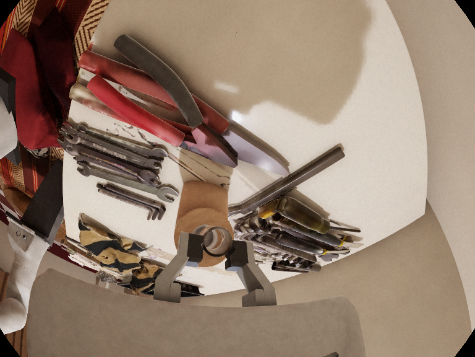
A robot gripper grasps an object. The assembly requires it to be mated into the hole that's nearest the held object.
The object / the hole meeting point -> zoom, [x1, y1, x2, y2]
[150, 190, 250, 290]
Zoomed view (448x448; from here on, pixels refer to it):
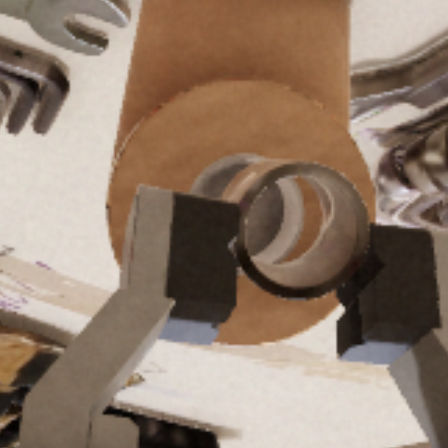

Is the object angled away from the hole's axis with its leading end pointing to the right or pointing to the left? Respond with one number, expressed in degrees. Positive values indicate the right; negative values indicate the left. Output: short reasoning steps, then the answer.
Leading end at (275, 217)
20 mm back along its center line: (295, 228)
If it were straight, that would be at (302, 226)
The difference has a component of 7.3 px to the left
At about 6.52 px/mm, that's 7.3 / 6.52 = 1.1 mm
Its rear end leans asin(1.1 / 20) = 3° that way, so its leading end points to the right
Answer: 3

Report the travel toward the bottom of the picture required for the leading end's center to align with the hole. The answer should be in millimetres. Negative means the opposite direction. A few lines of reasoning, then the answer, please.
Leading end at (275, 217), hole at (245, 214)
Gap along the axis ≈ 34.5 mm
Pushed straight in, it lands at (243, 205)
Its miss has a component of 9.3 px toward the top of the picture
Scale that way ≈ 4.69 px/mm
Offset = 9.3 / 4.69 = 2.0 mm
Answer: 2.0

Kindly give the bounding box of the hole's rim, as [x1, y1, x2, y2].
[189, 158, 299, 269]

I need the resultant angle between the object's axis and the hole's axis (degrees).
3
